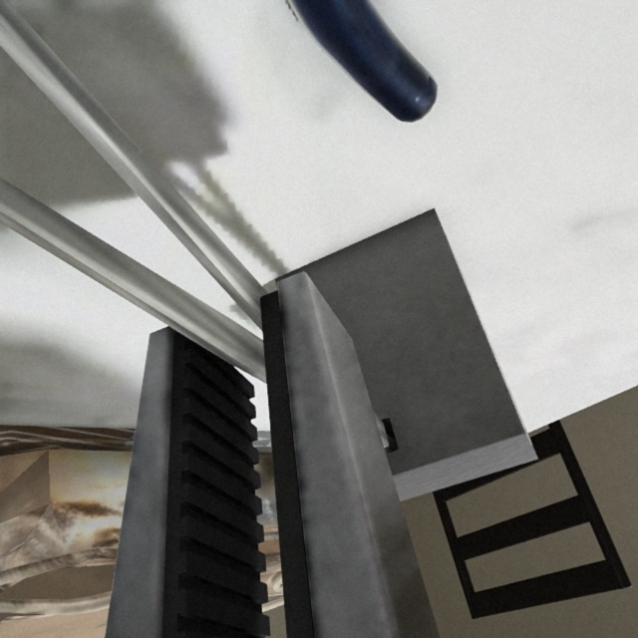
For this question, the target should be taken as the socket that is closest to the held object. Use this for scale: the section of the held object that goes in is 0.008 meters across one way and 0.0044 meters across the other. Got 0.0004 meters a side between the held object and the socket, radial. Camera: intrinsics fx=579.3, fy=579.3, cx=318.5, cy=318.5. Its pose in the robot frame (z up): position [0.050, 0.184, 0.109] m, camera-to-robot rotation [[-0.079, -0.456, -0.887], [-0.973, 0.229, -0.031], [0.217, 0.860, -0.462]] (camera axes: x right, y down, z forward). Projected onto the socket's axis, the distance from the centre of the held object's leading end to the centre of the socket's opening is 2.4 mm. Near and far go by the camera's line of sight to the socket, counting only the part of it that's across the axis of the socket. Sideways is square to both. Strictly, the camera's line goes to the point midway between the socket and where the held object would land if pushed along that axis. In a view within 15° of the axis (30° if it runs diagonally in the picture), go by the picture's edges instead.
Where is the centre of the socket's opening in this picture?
[384, 436]
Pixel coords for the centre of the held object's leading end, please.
[381, 436]
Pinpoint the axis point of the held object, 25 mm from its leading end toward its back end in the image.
[345, 407]
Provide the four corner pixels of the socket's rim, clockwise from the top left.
[370, 423], [389, 416], [398, 449], [379, 455]
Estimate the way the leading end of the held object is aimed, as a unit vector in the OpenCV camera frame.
[0.41, 0.42, 0.81]
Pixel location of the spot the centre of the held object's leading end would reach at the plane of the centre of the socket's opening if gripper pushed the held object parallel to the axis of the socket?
[384, 437]
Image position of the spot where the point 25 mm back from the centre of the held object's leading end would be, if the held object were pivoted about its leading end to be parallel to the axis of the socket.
[346, 415]
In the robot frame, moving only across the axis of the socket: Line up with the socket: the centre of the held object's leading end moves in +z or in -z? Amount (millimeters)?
0 mm
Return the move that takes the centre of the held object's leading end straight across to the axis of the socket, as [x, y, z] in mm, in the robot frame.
[0.1, -0.2, -0.4]
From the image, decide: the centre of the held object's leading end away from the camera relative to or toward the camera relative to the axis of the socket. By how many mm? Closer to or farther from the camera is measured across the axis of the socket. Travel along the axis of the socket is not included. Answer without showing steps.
0 mm
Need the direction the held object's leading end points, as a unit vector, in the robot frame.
[-0.94, -0.32, 0.08]
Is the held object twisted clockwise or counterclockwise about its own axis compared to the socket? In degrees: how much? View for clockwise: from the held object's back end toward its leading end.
0.8° clockwise
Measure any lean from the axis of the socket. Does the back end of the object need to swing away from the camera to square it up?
No
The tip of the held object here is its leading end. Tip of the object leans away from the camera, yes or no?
No
